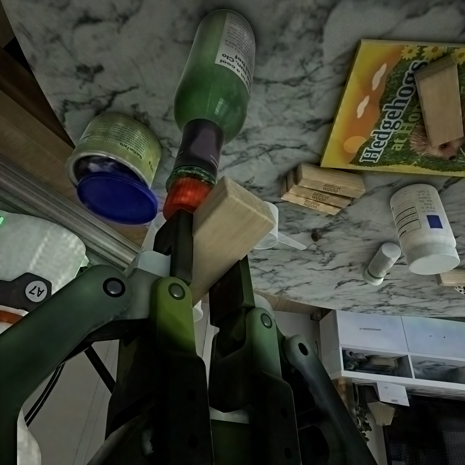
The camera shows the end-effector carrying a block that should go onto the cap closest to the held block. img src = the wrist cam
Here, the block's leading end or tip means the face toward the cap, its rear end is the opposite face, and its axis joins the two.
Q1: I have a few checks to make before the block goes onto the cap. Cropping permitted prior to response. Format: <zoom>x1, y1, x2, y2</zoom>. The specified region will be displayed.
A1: <zoom>100, 140, 310, 350</zoom>
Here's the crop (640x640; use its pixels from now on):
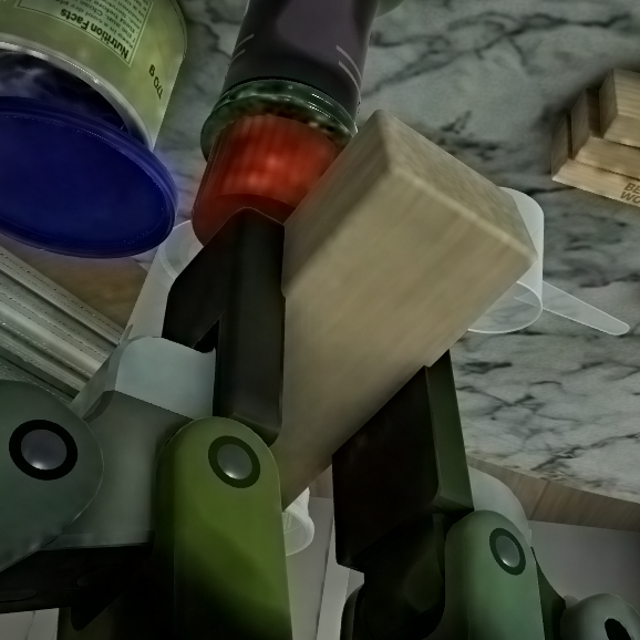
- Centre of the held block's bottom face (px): [292, 328]
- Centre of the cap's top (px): [260, 238]
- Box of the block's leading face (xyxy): [97, 102, 516, 493]
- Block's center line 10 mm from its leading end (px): [295, 374]
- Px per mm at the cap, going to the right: 6.3
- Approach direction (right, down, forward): [0.10, -0.83, 0.55]
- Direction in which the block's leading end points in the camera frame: [-0.14, -0.62, 0.77]
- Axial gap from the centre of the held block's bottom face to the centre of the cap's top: 15.8 mm
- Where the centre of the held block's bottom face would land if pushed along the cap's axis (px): [308, 244]

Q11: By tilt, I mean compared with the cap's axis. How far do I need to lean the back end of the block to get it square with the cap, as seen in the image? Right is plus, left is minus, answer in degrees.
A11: -9°

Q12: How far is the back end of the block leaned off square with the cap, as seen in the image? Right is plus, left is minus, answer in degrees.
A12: 9°

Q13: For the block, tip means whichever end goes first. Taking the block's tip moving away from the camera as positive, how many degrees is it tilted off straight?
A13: 21°

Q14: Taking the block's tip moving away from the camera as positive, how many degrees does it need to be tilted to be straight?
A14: -21°

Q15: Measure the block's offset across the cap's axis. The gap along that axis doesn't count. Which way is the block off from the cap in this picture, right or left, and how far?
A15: Right, 7.7 mm

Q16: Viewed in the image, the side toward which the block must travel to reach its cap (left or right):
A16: Left
